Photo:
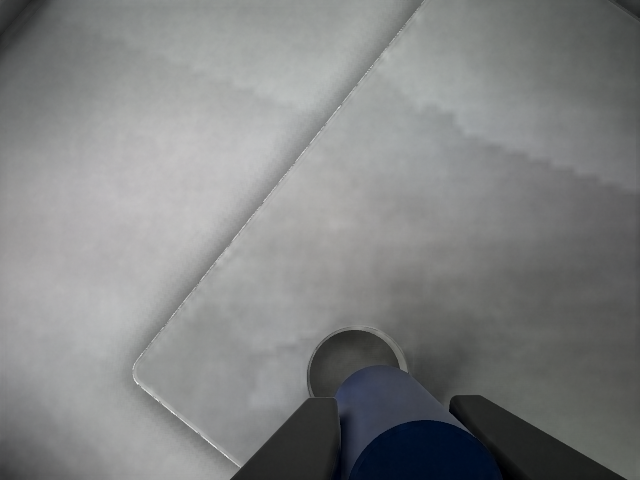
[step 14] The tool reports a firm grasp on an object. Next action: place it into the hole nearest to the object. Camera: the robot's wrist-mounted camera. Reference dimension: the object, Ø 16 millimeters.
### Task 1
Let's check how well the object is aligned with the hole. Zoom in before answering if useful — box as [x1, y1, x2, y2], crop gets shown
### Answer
[220, 240, 460, 480]
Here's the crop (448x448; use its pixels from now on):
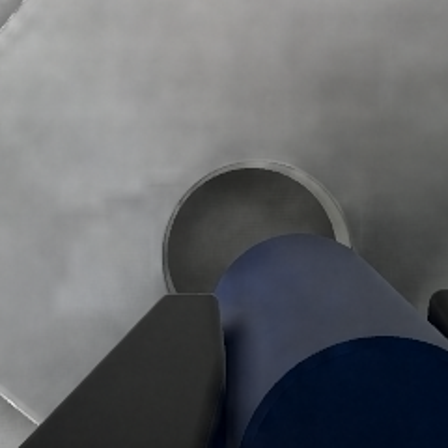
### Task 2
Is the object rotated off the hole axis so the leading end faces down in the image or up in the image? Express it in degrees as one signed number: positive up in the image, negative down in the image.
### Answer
6
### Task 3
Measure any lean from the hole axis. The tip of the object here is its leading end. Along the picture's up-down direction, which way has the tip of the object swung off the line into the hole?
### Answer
Upward
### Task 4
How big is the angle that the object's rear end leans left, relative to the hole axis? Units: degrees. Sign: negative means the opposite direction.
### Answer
-1
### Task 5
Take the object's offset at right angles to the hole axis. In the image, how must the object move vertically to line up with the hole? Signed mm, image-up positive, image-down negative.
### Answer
+5.9 mm
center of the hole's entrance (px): (257, 256)
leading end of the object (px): (299, 325)
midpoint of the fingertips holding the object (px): (302, 360)
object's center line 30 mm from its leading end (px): (341, 406)
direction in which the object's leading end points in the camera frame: [-0.01, 0.05, 1.00]
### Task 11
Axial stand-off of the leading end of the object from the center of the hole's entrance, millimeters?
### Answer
Hard to tell from nearly end-on: roughly 0 to 15 mm. A look from the side would help.
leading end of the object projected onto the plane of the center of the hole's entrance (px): (297, 323)
